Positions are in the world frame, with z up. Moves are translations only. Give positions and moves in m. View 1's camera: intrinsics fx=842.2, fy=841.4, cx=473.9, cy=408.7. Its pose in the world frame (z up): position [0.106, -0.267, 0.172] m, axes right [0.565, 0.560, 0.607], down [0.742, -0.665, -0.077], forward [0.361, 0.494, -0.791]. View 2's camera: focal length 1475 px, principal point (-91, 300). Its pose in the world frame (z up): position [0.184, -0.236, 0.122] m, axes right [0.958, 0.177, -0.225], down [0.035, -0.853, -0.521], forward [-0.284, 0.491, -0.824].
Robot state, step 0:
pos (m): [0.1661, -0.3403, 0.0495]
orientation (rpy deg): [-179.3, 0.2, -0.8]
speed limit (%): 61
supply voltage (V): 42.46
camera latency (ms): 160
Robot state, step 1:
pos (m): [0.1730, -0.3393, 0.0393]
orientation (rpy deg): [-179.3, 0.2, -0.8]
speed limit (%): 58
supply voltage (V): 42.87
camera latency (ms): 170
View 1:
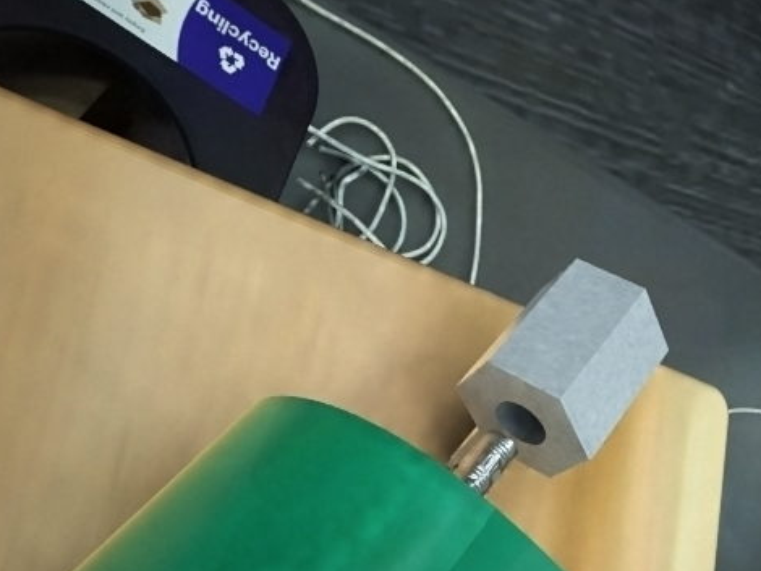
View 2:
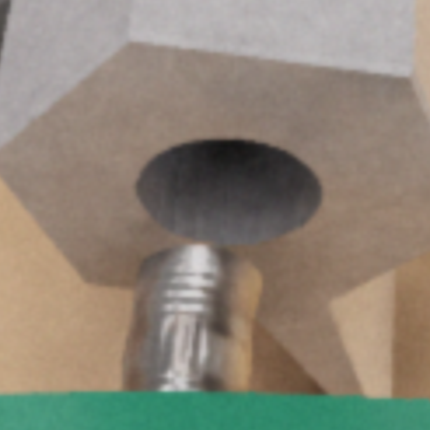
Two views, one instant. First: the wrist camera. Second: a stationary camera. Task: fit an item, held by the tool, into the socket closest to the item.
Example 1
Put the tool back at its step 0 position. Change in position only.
[-0.0069, -0.0010, 0.0102]
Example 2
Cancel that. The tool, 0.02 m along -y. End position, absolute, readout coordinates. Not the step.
[0.1730, -0.3593, 0.0393]
